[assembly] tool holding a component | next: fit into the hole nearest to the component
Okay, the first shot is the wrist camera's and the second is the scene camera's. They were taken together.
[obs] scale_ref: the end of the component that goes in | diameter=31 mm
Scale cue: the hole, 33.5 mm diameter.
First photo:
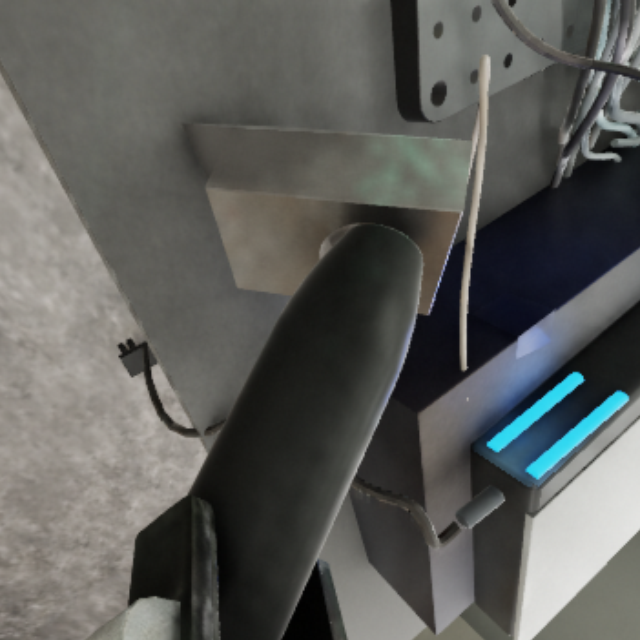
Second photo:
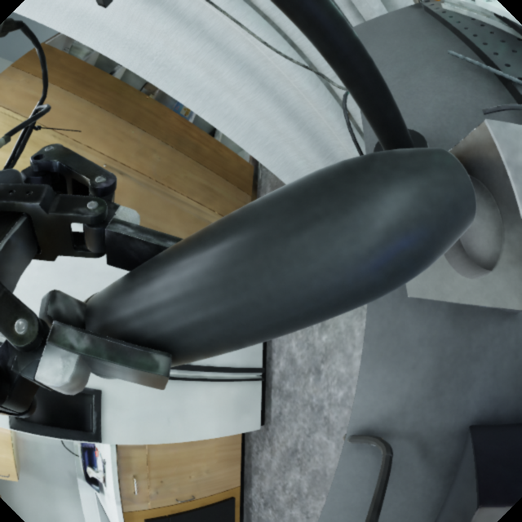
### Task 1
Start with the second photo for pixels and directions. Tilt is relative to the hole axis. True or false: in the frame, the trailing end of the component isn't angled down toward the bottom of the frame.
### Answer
False
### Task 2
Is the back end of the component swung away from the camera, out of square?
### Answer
Yes
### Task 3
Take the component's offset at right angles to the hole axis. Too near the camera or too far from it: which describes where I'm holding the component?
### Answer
Too near the camera.
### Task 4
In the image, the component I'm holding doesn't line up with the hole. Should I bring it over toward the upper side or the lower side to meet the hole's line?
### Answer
lower
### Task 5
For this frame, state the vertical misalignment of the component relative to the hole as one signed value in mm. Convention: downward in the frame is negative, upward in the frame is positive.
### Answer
+13 mm
